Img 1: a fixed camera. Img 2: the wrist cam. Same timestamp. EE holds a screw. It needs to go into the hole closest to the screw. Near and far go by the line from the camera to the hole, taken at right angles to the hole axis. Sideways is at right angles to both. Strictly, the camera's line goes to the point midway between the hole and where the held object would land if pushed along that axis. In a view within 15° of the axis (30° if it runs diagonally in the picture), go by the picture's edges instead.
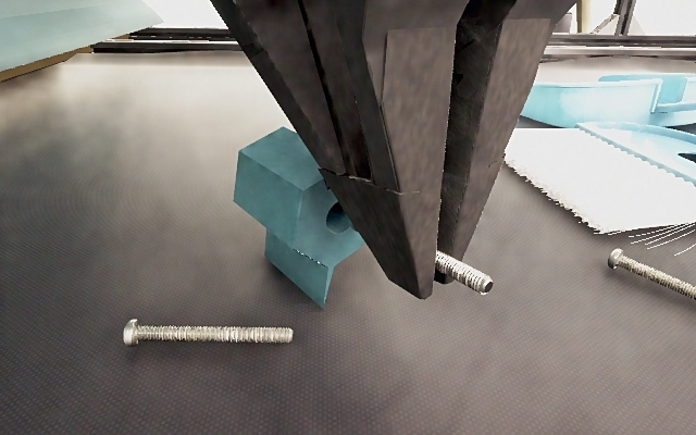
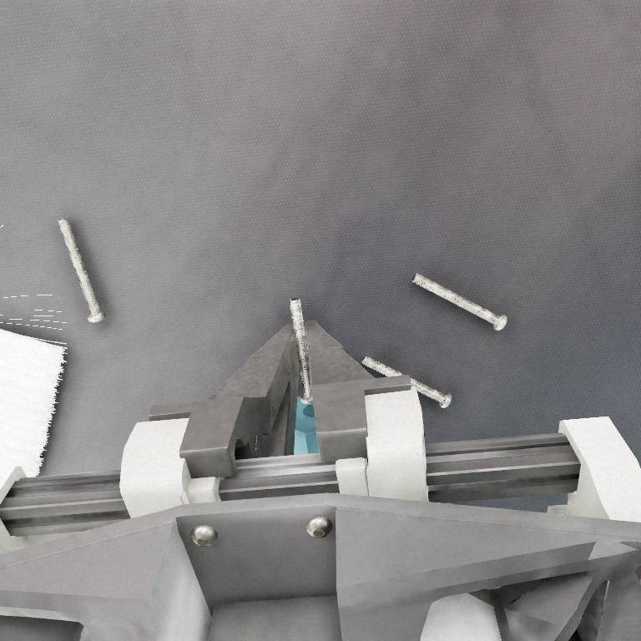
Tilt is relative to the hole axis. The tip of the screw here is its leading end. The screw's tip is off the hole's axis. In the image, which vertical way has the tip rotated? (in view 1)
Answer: Down

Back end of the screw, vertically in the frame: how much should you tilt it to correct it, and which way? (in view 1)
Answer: 2.1°, down

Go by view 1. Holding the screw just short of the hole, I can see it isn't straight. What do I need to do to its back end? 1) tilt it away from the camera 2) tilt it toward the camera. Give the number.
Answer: 1

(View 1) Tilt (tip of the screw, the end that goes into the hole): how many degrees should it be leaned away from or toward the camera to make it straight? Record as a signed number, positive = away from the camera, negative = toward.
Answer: -2.5°

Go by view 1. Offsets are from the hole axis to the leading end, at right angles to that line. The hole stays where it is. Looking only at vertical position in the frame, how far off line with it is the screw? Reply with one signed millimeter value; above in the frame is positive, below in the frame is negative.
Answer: +2.1 mm

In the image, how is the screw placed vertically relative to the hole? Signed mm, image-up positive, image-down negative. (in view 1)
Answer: +2.1 mm
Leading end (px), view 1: (356, 216)
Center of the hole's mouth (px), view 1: (341, 216)
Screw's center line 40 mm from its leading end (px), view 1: (478, 281)
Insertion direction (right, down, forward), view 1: [-0.61, -0.38, 0.70]
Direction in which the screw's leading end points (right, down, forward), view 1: [-0.60, -0.33, 0.73]
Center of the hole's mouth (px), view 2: (315, 410)
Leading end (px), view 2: (309, 401)
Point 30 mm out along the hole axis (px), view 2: (304, 339)
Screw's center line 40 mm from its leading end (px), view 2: (295, 305)
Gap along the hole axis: 5.0 mm
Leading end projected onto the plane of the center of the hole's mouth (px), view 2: (311, 412)
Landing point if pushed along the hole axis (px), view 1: (345, 210)
